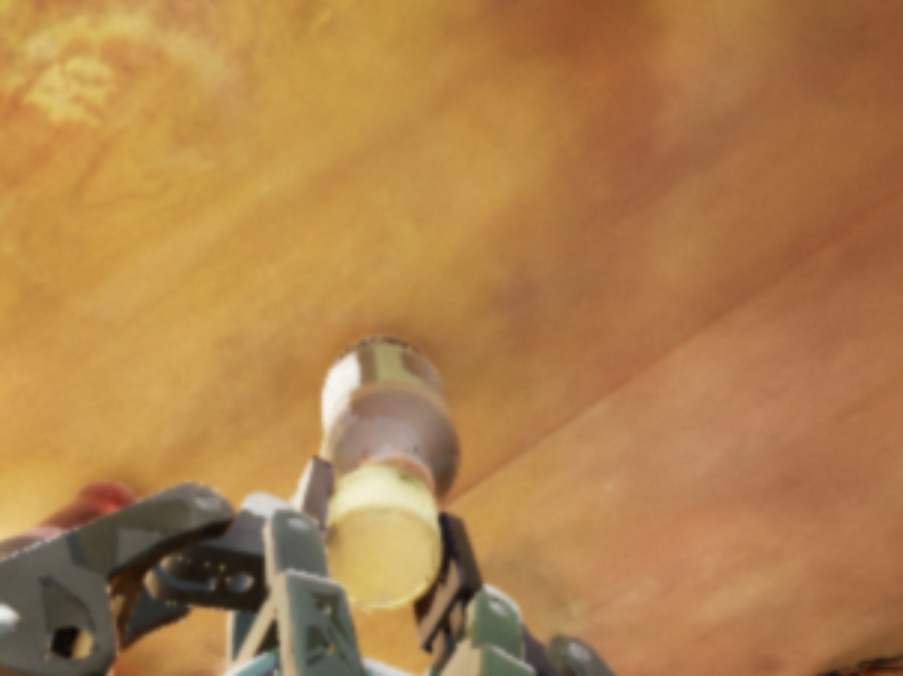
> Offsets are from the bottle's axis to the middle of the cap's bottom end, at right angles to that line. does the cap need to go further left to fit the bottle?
no
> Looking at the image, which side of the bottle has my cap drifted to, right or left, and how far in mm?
Left, 5 mm
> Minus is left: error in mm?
-5 mm
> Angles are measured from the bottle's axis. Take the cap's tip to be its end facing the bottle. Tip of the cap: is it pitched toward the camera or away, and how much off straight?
Toward, 4.6°
